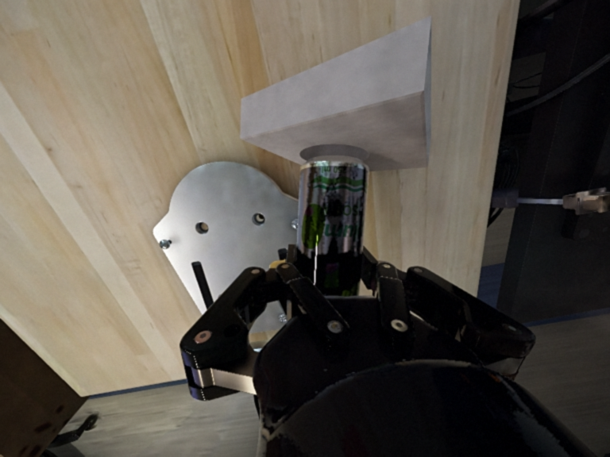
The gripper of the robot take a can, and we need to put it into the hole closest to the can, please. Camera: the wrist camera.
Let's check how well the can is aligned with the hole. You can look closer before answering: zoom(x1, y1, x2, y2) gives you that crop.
zoom(220, 110, 460, 350)
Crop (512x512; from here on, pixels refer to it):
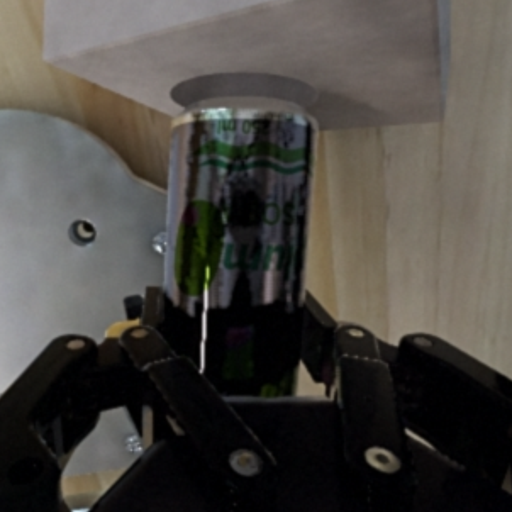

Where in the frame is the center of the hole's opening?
x=242, y=98

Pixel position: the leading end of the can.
x=243, y=112

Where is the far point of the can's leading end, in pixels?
x=242, y=126

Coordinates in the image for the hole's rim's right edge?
x=317, y=100

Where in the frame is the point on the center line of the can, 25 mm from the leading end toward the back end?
x=239, y=181

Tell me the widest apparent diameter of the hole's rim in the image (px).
148

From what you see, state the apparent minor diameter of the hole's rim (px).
45

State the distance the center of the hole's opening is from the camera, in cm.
16.5 cm

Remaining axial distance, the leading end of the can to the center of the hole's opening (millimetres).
6.3 mm

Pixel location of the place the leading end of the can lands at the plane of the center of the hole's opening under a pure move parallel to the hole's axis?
x=245, y=95

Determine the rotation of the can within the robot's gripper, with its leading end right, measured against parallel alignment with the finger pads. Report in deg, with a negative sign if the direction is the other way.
2

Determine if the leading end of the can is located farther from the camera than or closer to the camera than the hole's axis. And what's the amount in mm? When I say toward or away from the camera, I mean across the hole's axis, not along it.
4.4 mm closer

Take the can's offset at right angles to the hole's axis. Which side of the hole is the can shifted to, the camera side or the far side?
The camera side, 4.4 mm.

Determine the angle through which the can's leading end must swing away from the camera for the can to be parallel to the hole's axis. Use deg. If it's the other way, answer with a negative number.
1
